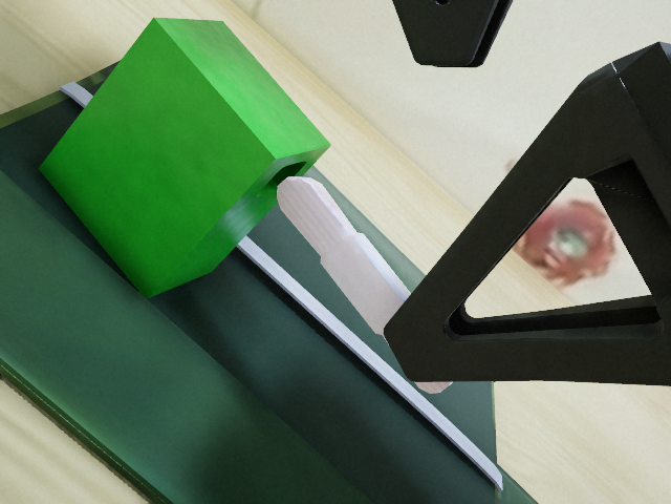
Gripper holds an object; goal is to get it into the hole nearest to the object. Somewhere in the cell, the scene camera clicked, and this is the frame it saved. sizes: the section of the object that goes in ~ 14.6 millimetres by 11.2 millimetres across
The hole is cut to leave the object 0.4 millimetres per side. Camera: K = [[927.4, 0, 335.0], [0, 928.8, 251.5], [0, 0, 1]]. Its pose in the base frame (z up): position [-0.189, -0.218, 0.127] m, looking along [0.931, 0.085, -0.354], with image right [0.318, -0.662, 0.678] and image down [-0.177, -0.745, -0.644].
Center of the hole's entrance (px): (281, 178)
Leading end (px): (290, 181)
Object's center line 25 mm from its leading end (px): (351, 260)
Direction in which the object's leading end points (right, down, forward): [-0.61, -0.78, 0.12]
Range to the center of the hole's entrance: 23.5 cm
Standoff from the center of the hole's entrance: 2.4 mm
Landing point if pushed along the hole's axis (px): (284, 174)
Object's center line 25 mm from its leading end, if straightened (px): (355, 257)
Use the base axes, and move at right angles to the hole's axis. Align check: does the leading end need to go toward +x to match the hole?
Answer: Yes
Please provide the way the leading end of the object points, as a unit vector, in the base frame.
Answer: [0.05, 1.00, 0.05]
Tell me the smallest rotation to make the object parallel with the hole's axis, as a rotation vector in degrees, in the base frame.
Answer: [-3, 0, 0]
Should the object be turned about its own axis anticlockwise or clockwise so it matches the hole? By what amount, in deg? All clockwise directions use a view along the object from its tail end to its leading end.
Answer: 13° anticlockwise
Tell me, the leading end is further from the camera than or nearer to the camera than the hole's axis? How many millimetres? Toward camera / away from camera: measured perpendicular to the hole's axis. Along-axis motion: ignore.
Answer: 1.9 mm nearer
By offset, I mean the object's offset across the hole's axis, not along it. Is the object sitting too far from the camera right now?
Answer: No
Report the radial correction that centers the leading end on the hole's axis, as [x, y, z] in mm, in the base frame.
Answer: [1.4, -0.1, -1.7]
